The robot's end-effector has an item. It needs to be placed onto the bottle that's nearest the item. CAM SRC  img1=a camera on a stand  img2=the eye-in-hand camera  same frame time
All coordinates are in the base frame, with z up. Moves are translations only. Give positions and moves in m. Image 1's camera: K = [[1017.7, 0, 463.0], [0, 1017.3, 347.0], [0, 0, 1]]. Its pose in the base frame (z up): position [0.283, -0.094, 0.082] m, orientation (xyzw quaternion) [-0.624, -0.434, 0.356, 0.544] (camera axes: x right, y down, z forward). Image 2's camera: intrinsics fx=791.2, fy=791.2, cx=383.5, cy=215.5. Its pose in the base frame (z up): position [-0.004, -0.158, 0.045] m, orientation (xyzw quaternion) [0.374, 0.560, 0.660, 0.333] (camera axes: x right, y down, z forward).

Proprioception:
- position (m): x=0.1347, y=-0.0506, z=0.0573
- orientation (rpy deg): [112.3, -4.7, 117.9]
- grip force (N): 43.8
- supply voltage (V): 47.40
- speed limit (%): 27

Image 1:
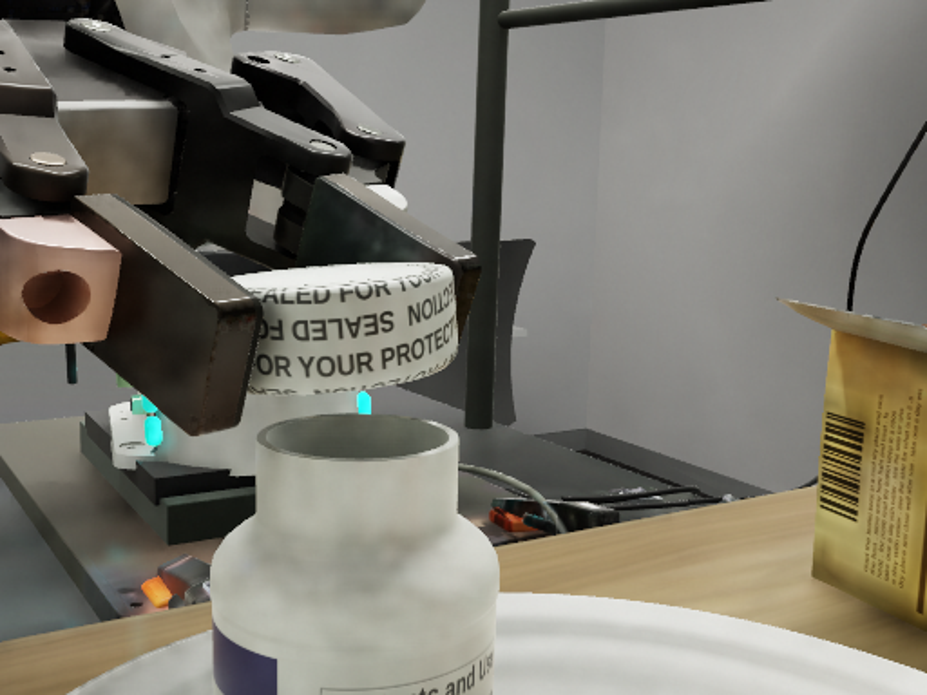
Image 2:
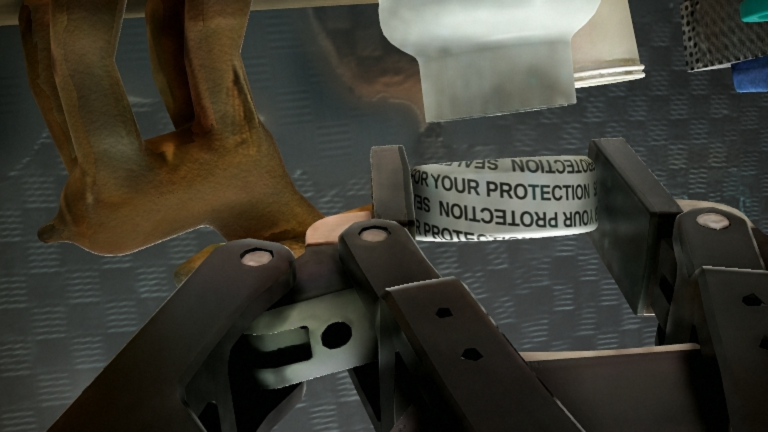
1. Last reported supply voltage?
47.40 V
